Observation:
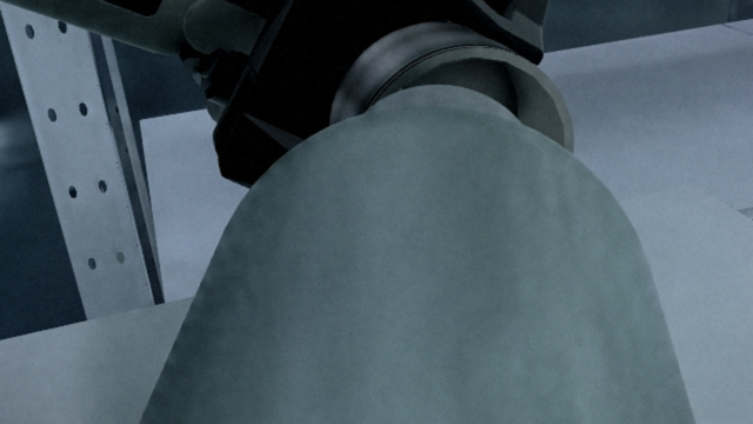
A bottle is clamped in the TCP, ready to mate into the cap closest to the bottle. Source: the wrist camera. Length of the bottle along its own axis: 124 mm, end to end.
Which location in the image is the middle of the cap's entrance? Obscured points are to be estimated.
(466, 162)
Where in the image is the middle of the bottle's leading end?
(437, 178)
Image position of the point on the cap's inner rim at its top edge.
(470, 56)
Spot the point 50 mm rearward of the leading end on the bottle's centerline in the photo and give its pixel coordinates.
(427, 327)
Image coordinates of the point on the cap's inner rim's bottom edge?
(462, 258)
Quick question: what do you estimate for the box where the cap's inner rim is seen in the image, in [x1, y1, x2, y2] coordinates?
[362, 57, 565, 257]
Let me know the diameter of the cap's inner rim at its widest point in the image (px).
213 px
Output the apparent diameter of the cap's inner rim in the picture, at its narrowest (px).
187 px
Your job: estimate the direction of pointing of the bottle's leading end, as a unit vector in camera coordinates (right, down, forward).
[0.09, -0.51, 0.85]
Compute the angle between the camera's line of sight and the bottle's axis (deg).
29 degrees
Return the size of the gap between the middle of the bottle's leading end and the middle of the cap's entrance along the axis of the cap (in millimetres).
10.0 mm
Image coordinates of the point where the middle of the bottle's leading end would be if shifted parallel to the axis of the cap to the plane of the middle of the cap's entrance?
(424, 162)
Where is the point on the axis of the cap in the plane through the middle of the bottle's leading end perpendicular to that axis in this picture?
(481, 178)
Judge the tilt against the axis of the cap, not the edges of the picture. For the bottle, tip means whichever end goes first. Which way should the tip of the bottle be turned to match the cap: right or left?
Left
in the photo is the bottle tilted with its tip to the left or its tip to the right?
right
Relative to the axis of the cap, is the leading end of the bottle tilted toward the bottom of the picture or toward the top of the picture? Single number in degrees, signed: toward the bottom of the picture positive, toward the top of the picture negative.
-7
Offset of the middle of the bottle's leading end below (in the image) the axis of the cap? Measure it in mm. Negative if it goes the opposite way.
-0.9
